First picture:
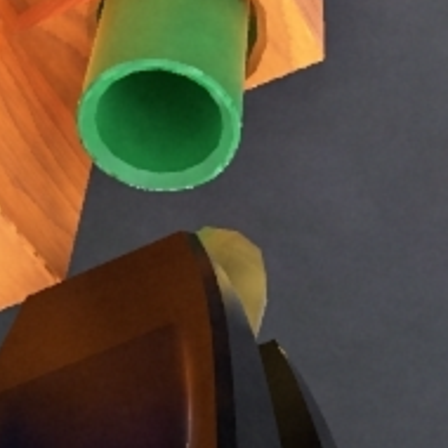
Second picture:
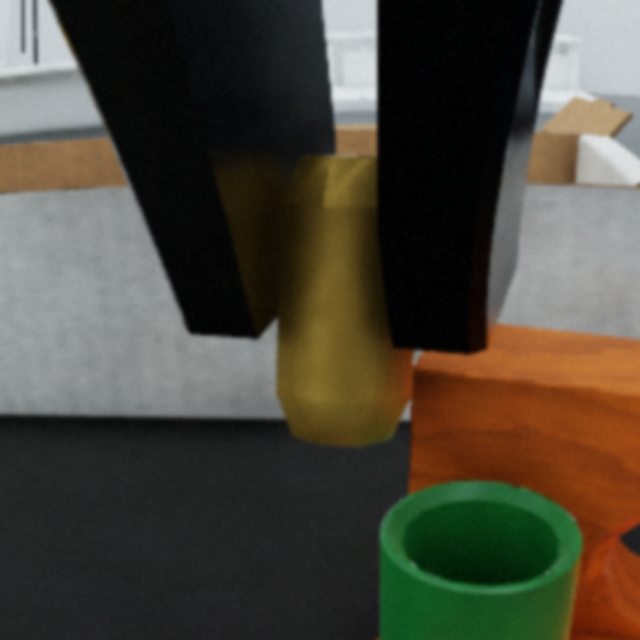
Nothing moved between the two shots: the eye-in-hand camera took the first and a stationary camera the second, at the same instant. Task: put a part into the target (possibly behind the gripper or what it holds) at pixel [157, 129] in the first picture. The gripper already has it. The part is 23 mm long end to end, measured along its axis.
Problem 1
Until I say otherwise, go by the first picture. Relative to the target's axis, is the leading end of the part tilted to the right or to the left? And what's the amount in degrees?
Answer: right, 10°
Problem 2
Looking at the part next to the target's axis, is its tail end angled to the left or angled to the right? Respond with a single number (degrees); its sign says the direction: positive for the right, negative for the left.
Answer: -10
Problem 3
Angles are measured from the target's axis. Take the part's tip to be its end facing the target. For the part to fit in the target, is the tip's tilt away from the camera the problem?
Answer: No
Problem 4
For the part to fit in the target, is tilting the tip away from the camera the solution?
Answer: Yes
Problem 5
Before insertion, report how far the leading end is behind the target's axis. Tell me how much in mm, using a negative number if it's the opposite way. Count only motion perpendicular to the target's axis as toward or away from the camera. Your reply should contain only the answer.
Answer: +8.6
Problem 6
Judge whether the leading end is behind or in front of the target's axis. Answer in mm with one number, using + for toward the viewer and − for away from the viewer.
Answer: -8.6
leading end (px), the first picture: (224, 252)
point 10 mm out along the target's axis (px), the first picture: (148, 188)
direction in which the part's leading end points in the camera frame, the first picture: [0.24, -0.72, 0.65]
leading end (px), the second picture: (341, 434)
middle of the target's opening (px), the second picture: (482, 529)
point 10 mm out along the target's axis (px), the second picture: (488, 428)
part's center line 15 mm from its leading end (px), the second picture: (347, 255)
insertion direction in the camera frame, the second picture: [0.02, 0.90, 0.44]
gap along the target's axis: 9.0 mm
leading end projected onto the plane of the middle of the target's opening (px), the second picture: (343, 524)
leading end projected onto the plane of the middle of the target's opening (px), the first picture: (229, 198)
